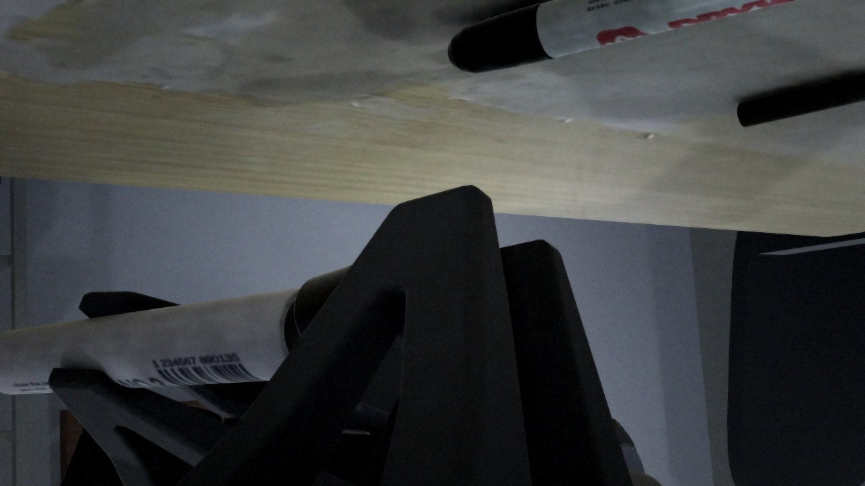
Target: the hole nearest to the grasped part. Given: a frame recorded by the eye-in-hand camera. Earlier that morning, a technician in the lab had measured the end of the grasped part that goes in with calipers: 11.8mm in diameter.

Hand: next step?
Tilt the grasped part's tail end 6° toward the bottom of the picture, pivoting on its leading end. Shift the grasped part 2.1 mm toward the bottom of the picture and 3.9 mm to the far side. Then slide it straight in.
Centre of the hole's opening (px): (315, 331)
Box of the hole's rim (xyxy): [285, 293, 344, 370]
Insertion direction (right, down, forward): [-0.74, 0.13, 0.66]
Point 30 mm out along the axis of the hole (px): (465, 316)
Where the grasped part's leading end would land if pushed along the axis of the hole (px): (294, 319)
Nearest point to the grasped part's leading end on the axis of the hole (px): (344, 328)
